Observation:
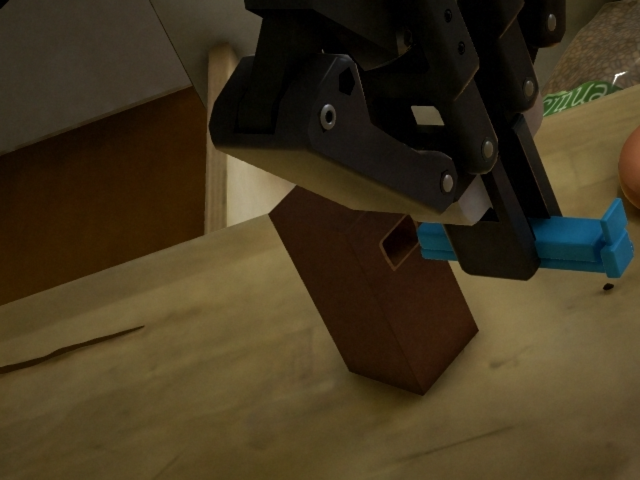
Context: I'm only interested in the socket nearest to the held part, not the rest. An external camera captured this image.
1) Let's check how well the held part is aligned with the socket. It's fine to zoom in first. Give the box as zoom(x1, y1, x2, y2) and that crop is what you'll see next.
zoom(310, 90, 540, 320)
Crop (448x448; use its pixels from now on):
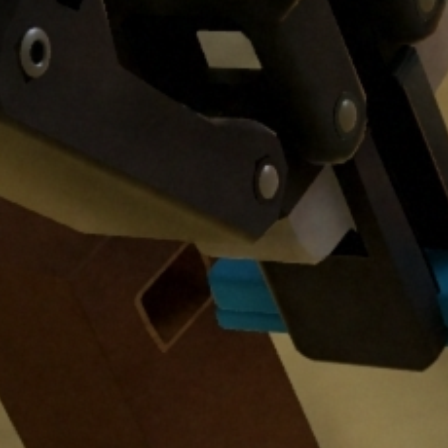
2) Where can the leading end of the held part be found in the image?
(228, 280)
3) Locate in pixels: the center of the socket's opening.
(178, 293)
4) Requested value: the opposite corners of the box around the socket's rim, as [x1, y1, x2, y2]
[141, 242, 210, 341]
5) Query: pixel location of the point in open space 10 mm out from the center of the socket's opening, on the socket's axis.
(231, 307)
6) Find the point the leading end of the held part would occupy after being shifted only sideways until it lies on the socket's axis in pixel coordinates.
(220, 304)
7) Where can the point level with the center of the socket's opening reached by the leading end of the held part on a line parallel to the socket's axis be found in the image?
(186, 269)
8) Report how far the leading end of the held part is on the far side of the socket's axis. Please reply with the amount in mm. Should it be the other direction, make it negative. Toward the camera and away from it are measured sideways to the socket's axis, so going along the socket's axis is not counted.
+0.4
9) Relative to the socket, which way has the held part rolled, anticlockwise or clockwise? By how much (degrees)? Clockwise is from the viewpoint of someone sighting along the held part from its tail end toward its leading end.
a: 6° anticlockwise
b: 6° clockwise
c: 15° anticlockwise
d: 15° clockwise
b
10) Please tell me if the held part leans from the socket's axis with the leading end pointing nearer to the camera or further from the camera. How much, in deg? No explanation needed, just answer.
nearer, 7°
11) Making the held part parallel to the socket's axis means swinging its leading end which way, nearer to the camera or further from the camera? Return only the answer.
further
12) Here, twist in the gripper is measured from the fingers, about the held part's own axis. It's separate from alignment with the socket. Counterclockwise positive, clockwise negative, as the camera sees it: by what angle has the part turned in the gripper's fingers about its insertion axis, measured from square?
-5°
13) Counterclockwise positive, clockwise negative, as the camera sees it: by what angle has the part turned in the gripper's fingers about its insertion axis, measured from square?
-5°
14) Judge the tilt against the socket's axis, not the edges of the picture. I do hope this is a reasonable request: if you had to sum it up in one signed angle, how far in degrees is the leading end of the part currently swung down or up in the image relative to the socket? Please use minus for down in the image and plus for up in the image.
-8°
